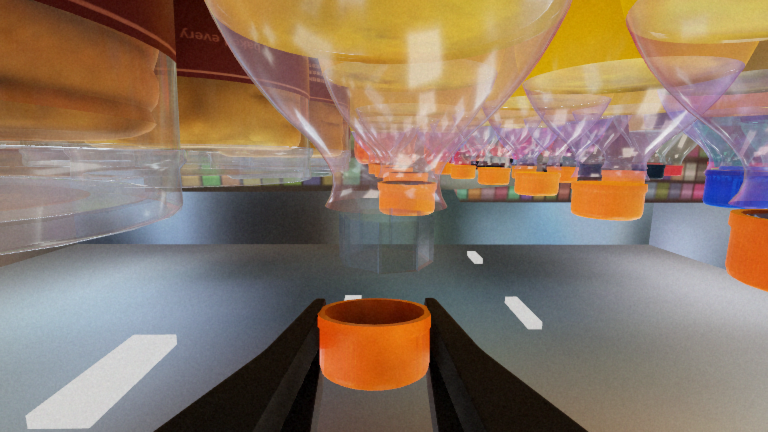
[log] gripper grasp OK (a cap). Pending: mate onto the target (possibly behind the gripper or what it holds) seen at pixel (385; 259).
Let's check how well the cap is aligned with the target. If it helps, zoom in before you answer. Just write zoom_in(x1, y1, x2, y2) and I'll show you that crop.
zoom_in(240, 210, 440, 410)
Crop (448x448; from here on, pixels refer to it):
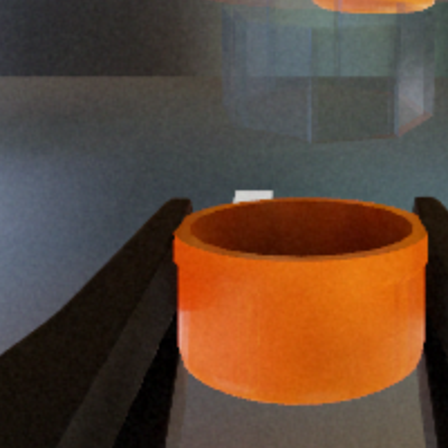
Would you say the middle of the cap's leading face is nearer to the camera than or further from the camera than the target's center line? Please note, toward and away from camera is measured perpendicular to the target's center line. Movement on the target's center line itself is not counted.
Nearer
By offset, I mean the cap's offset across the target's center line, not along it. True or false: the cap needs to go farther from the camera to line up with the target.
True
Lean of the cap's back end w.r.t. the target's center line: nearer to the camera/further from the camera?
Nearer
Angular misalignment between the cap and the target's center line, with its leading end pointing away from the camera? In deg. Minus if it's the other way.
9.9
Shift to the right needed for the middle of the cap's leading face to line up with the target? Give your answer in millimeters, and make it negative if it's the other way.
3
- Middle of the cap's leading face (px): (302, 224)
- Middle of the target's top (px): (326, 110)
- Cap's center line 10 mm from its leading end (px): (301, 305)
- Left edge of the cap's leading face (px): (175, 224)
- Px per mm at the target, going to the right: 8.0
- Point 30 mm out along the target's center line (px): (324, 333)
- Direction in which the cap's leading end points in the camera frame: [0.00, -1.00, 0.01]
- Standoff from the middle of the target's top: 14 mm
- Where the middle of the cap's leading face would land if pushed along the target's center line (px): (302, 116)
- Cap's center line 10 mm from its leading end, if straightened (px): (301, 299)
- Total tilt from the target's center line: 9.9 degrees
